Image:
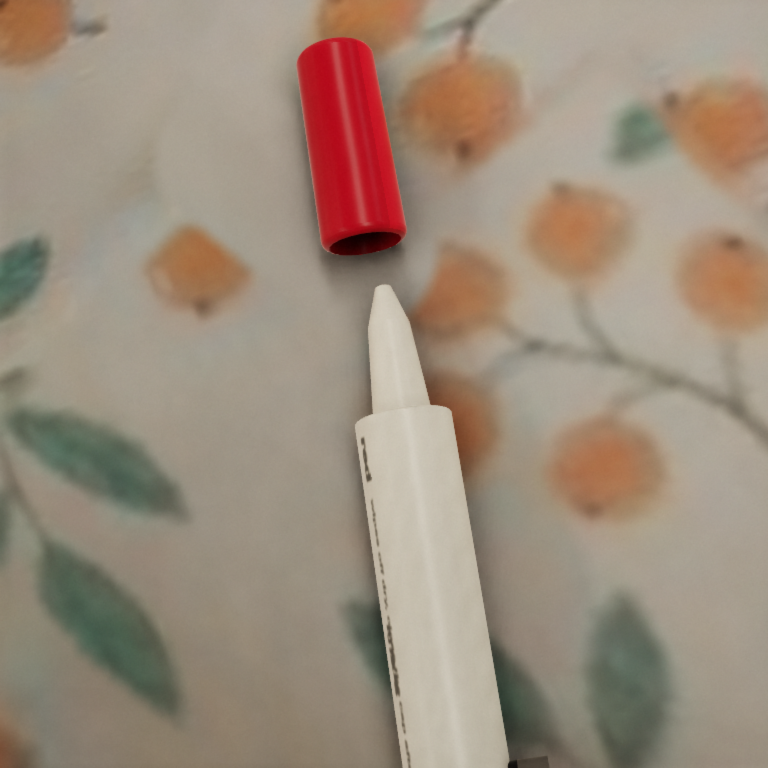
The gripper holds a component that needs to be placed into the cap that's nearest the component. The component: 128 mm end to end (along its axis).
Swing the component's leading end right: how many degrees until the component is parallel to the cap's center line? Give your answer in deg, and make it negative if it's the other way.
-1

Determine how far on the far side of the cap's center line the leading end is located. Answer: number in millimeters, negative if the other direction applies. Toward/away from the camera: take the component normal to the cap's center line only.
4.2

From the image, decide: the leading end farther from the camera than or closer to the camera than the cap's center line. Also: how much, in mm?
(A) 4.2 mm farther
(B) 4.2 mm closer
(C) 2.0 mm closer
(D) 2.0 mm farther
A

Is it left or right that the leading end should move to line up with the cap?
left

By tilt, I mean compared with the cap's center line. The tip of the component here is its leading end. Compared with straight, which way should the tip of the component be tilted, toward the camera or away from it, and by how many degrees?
Toward the camera, 8°

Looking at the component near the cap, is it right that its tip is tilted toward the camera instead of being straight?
No
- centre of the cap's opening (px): [365, 243]
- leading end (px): [382, 286]
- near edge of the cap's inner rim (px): [363, 233]
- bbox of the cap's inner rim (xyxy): [329, 231, 401, 255]
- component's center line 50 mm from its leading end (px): [423, 548]
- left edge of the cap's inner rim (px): [329, 249]
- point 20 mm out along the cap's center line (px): [382, 347]
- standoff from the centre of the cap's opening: 7.7 mm
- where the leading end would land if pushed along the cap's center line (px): [376, 248]
